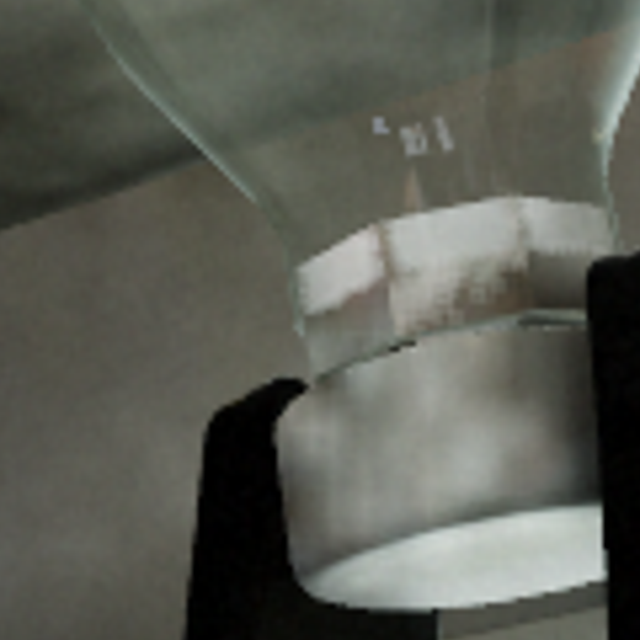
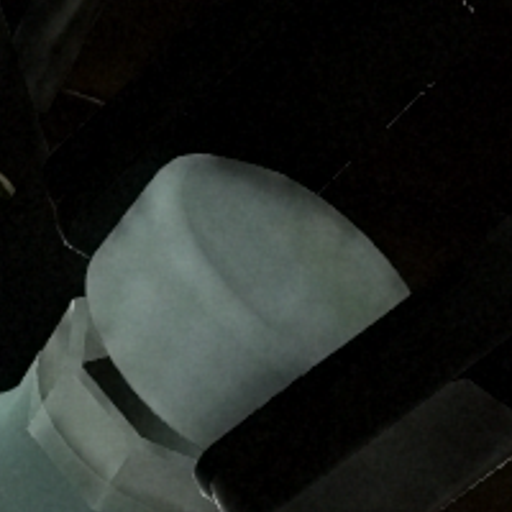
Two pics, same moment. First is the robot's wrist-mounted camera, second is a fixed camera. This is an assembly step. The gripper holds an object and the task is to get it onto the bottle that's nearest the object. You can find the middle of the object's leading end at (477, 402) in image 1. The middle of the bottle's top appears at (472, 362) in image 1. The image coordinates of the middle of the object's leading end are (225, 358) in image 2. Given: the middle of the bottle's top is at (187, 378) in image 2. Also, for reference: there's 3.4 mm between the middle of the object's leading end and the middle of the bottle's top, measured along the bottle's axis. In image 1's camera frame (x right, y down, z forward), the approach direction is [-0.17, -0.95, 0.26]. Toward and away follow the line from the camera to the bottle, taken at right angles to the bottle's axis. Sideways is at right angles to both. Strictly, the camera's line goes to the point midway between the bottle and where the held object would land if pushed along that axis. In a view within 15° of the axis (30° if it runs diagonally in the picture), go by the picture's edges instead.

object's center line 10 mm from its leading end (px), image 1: (501, 536)
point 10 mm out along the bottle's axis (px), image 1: (498, 494)
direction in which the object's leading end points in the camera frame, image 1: [-0.15, -0.92, 0.36]
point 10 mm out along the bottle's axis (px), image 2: (242, 298)
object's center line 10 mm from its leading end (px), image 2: (293, 281)
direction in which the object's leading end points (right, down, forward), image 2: [-0.56, 0.63, 0.54]
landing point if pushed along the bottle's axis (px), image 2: (206, 385)
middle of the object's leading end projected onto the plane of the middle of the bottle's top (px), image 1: (468, 357)
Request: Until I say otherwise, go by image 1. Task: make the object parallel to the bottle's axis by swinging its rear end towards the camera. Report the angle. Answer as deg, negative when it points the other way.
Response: -6
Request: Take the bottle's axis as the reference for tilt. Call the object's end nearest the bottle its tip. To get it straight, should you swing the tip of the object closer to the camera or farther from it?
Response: closer
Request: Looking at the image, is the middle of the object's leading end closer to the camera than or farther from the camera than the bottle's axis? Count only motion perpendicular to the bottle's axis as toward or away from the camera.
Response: closer
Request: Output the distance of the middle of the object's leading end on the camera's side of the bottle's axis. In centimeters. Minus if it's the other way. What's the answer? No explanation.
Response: 0.20
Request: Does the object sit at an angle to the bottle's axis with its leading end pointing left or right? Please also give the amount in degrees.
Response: 1° right
